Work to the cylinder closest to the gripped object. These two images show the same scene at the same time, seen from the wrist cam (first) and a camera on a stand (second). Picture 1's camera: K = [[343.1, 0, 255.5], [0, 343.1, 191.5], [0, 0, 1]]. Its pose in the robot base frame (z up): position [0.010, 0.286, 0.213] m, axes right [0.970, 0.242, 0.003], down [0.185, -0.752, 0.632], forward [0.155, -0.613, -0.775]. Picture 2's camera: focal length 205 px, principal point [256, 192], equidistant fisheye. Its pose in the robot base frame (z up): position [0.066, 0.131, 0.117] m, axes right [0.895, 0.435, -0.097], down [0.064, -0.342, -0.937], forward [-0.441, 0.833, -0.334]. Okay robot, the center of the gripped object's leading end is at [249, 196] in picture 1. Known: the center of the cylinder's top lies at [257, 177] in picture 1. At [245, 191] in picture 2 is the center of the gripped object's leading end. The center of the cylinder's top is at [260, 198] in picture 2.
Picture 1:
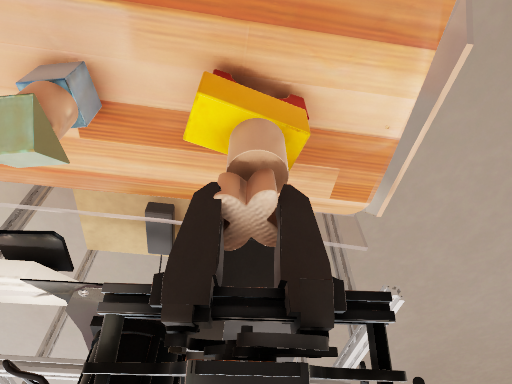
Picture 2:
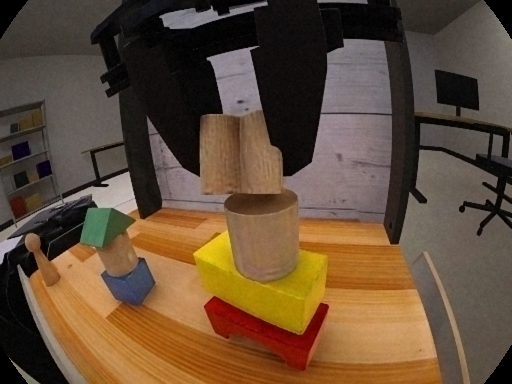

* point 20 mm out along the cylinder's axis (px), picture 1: [257, 206]
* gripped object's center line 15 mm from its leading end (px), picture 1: [249, 210]
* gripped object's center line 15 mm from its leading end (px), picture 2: [244, 148]
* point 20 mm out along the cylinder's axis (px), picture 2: [255, 145]
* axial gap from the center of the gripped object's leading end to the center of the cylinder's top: 5.3 mm
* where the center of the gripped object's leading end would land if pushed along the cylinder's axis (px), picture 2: [247, 206]
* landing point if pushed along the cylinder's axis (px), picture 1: [249, 189]

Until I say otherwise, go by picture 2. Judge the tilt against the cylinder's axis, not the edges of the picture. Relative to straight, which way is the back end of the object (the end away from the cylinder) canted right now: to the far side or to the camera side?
Far side

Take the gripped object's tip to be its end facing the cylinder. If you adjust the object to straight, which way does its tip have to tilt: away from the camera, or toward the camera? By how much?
Away from the camera, 16 degrees

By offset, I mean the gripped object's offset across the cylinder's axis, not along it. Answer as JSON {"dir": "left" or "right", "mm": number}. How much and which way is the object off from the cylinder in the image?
{"dir": "left", "mm": 5.2}

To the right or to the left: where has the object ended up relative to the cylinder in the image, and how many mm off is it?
To the left, 5.2 mm

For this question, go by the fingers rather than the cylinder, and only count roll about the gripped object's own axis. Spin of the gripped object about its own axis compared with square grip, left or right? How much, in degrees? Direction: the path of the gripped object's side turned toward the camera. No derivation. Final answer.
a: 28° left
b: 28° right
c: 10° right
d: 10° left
c

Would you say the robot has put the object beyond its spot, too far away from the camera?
No

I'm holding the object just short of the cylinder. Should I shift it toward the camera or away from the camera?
I should shift it away from the camera.

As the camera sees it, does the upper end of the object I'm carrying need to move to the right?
No

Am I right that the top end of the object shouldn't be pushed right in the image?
Yes

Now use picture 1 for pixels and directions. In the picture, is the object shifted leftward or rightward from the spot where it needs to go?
It's shifted leftward.

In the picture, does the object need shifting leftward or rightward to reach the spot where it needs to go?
It needs shifting rightward.

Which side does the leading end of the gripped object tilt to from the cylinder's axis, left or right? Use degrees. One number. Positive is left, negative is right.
0
